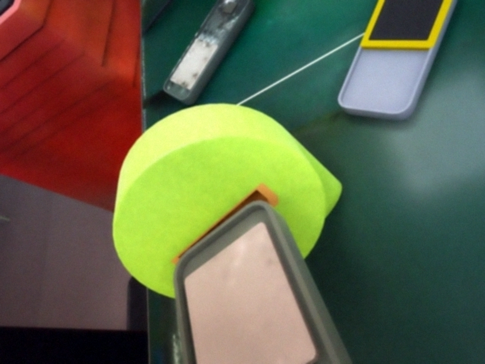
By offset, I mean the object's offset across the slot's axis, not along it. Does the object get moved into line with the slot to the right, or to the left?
right
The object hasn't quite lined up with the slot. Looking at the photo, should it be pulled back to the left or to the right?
It should be pulled back to the right.
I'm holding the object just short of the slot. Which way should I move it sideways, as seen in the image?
Right.
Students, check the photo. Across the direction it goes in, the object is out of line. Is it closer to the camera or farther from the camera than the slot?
Closer
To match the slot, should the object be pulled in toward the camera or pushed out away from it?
Pushed out
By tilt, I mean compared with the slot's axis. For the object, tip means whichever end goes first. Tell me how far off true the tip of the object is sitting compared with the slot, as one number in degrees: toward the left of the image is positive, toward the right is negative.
2°
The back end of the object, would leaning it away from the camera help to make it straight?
No
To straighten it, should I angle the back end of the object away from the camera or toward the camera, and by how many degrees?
Toward the camera, 7 degrees
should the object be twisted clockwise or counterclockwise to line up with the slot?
counterclockwise
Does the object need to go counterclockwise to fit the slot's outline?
Yes
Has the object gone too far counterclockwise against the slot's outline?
No
